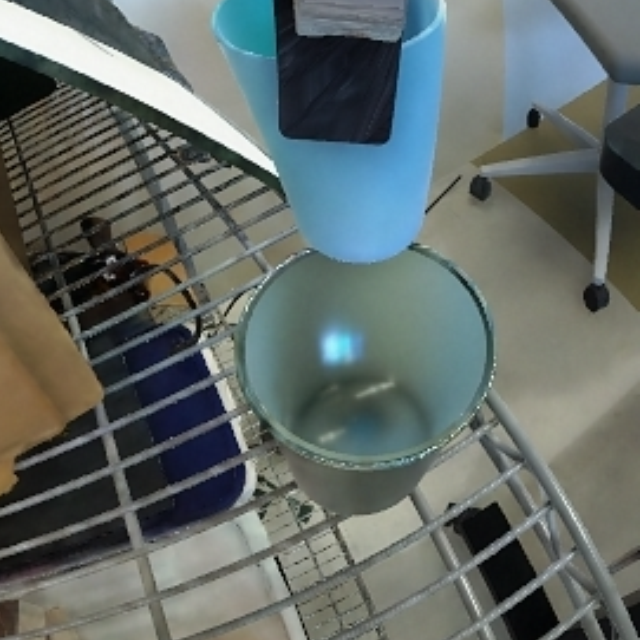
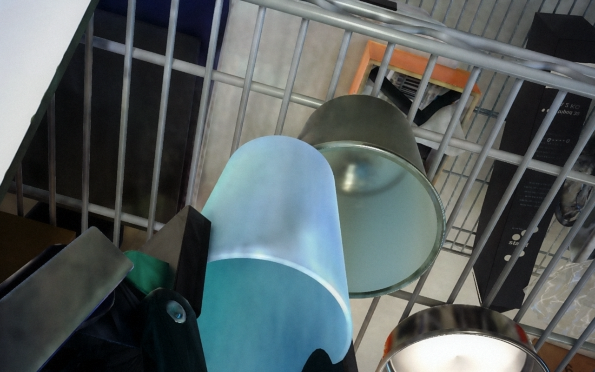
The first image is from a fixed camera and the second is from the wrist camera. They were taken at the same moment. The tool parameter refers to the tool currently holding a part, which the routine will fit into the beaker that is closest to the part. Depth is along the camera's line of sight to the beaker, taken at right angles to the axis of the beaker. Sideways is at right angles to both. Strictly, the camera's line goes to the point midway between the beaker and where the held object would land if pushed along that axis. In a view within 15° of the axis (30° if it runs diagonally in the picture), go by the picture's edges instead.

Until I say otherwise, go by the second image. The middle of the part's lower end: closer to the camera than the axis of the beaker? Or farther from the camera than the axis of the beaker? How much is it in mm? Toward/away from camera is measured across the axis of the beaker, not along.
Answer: 22 mm closer

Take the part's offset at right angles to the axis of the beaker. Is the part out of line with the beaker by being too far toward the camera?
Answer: Yes

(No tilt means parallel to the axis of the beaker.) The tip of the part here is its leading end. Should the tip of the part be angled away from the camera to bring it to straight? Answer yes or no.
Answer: yes

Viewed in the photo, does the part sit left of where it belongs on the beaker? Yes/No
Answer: Yes

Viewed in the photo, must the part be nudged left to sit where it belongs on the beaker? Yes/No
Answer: No
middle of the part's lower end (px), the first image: (359, 211)
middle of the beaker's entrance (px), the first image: (366, 333)
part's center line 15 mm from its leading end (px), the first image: (357, 173)
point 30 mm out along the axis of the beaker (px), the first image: (365, 253)
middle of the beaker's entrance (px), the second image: (347, 228)
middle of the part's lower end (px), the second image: (279, 182)
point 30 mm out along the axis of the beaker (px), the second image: (341, 279)
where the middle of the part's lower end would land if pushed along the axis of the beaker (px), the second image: (284, 167)
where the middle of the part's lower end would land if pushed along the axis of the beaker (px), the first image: (361, 237)
